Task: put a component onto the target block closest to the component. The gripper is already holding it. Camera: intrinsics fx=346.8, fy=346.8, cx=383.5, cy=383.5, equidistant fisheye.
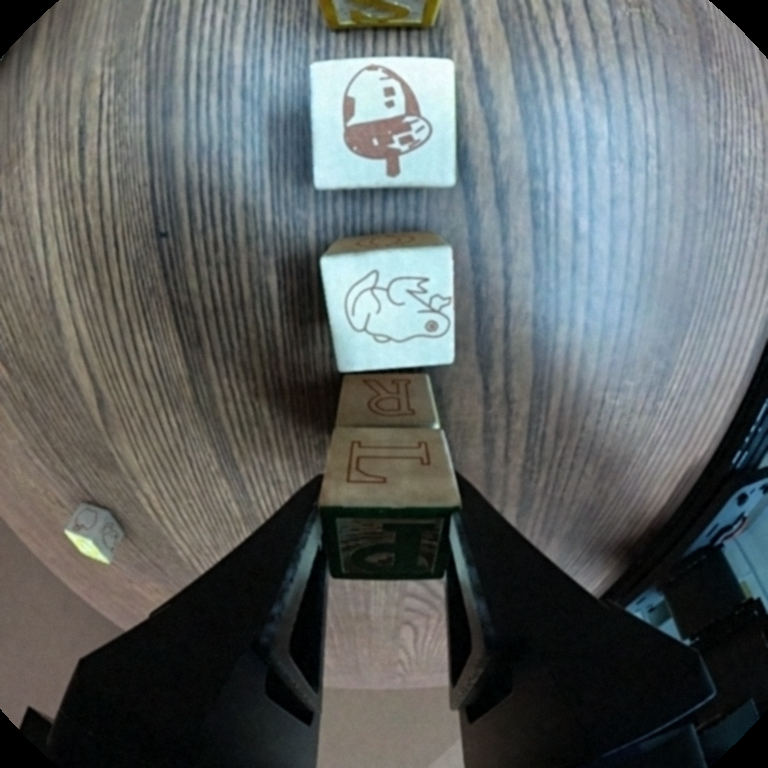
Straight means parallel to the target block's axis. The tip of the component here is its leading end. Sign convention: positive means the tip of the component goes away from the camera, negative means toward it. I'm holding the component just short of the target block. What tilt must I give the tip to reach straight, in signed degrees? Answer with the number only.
-5
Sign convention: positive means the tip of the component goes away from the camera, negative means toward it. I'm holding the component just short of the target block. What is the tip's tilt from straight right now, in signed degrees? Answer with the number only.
5
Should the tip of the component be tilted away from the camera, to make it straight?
No
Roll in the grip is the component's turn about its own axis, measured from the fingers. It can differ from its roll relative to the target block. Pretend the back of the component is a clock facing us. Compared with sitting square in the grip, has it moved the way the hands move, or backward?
It has moved the way the hands move, 2°.
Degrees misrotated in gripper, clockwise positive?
+2°
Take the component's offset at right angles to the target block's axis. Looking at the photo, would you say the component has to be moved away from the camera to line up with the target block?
Yes
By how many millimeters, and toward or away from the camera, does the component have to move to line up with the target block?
1.8 mm away from the camera.
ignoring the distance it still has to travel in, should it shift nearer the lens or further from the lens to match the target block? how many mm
further from the lens, 1.8 mm
